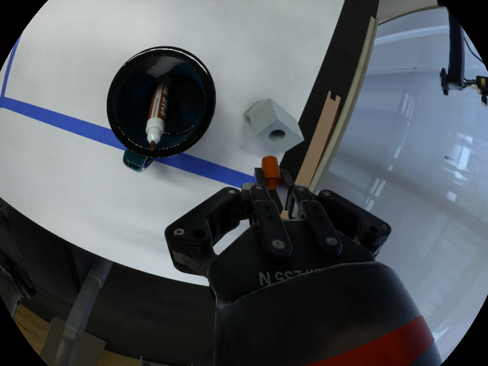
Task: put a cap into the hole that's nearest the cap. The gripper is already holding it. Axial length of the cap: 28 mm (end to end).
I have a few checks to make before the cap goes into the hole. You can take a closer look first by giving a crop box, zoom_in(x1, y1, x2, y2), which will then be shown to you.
zoom_in(220, 110, 320, 210)
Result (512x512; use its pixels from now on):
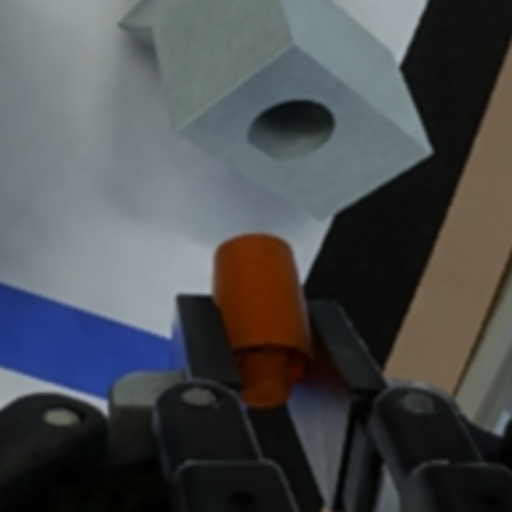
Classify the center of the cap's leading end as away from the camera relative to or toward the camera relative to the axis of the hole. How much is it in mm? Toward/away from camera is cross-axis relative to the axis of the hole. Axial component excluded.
Toward, 7 mm
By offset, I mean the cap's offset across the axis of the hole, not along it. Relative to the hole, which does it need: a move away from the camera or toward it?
away
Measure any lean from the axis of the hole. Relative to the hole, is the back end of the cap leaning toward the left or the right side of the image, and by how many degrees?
Toward the left side, 6 degrees
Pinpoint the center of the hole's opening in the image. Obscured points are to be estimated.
(291, 130)
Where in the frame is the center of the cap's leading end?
(253, 256)
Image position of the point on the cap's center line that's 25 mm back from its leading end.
(263, 379)
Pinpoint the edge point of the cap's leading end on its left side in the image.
(212, 262)
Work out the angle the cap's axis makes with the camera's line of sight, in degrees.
57°
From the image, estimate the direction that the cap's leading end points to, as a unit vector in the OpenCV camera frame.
[0.00, -0.89, 0.45]
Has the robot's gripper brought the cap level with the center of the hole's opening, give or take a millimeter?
No
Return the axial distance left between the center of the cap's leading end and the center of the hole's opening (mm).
33 mm
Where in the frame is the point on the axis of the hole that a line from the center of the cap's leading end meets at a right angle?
(327, 260)
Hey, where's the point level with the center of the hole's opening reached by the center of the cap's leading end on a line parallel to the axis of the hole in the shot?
(222, 123)
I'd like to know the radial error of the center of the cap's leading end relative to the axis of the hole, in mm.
15 mm
